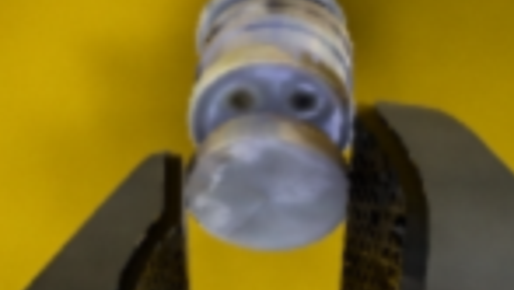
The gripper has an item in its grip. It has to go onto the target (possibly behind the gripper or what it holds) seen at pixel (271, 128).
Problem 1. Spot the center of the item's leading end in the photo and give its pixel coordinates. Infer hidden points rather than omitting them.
[269, 168]
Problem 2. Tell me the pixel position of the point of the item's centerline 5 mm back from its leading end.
[268, 191]
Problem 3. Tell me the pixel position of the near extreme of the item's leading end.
[271, 111]
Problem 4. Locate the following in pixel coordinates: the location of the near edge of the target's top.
[273, 58]
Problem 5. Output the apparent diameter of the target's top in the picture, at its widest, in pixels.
168
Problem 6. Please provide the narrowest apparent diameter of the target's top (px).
128
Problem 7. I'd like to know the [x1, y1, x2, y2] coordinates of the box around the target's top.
[187, 59, 355, 187]
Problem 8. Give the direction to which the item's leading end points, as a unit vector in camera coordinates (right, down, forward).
[0.05, -0.69, 0.72]
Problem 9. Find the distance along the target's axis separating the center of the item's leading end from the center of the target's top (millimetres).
2.9
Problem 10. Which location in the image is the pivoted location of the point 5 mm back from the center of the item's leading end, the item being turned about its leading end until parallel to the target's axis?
[269, 190]
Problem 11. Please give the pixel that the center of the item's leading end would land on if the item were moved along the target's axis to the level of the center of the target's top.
[270, 156]
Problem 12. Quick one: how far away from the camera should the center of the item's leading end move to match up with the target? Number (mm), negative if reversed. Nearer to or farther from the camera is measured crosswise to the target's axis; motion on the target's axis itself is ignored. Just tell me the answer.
-5.8
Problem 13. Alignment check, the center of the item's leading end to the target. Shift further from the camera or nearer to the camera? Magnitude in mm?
5.8 mm nearer
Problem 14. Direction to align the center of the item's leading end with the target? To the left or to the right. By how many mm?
0.1 mm right
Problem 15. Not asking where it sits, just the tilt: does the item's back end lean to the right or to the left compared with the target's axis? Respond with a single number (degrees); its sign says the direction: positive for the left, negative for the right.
1
